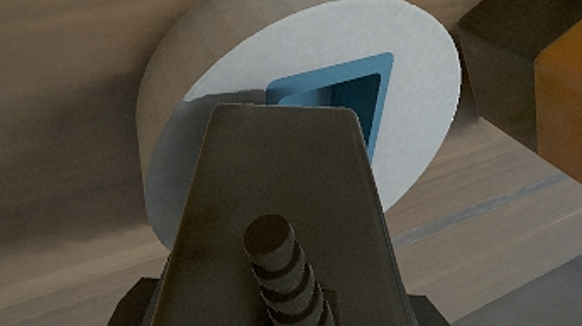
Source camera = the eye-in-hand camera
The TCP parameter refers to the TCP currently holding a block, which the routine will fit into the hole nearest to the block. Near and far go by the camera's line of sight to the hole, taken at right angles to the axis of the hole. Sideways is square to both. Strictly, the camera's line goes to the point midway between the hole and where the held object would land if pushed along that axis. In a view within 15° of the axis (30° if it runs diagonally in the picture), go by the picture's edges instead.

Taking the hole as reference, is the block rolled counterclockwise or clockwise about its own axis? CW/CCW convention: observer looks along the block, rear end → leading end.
Clockwise
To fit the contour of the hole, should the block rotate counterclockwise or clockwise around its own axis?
Counterclockwise
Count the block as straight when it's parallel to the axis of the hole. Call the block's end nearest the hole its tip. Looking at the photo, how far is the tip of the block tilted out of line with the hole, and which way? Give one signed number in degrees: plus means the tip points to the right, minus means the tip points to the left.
23°
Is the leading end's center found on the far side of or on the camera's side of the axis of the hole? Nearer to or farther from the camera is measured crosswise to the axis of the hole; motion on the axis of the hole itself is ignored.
Camera's side
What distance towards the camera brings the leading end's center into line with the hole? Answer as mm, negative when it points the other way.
-15
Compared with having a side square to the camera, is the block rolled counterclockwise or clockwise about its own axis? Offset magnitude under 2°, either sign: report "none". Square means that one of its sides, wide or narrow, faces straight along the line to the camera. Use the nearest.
none
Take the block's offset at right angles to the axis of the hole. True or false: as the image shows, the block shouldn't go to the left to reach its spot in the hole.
True
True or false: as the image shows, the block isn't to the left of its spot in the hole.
False
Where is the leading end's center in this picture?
(279, 190)
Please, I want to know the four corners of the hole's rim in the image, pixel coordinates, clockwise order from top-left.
(277, 98), (382, 71), (355, 208), (278, 238)
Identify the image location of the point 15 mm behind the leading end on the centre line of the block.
(278, 250)
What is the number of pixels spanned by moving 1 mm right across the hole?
3.3
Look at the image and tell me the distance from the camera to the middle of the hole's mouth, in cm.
10.4 cm
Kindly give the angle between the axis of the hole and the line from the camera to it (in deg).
56
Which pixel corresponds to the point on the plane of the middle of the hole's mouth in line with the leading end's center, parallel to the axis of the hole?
(266, 164)
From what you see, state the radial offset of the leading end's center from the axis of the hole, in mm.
20
